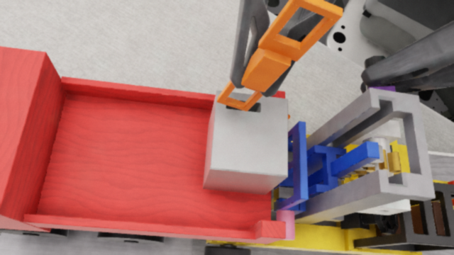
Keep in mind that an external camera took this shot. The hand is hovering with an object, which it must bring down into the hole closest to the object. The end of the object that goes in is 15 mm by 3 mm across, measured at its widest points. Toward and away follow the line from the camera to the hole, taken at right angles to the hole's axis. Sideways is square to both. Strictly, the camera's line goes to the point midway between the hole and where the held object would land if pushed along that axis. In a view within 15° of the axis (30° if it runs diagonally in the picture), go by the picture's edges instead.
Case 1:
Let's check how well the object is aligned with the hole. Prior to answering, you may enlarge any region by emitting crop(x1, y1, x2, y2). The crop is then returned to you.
crop(180, 20, 310, 150)
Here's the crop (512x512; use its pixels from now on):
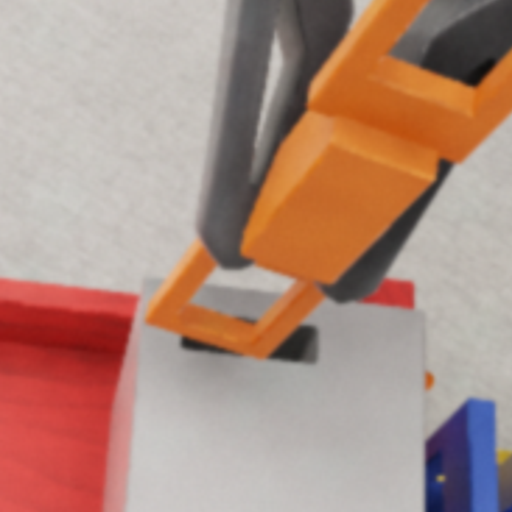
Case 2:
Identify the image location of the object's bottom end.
[206, 332]
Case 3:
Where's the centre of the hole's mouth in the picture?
[250, 337]
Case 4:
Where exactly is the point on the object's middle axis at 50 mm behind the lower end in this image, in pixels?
[404, 104]
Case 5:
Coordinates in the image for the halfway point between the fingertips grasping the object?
[285, 260]
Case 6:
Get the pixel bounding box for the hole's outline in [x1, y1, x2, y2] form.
[179, 310, 318, 364]
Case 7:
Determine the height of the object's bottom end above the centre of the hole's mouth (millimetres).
9.2 mm
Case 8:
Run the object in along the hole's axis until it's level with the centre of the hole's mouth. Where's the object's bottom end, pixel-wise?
[195, 363]
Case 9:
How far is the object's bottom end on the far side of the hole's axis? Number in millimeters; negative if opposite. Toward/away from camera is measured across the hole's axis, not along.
-6.0
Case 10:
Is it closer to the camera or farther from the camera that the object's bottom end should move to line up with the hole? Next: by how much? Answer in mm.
Farther, 6.0 mm
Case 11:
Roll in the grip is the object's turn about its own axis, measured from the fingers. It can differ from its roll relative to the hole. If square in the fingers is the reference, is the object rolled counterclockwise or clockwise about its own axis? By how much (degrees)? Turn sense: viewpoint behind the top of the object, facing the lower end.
Clockwise, 0.9°
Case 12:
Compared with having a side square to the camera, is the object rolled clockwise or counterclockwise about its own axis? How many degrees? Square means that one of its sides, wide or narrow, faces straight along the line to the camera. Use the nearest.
Counterclockwise, 26.6°
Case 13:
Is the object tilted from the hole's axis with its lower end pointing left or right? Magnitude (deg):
Left, 10.5°
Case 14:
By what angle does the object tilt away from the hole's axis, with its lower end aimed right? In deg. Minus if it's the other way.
-10.5
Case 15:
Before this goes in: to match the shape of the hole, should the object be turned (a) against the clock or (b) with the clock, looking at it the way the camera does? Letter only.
a
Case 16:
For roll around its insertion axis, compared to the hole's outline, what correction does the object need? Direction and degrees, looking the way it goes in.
Counterclockwise 6.4°
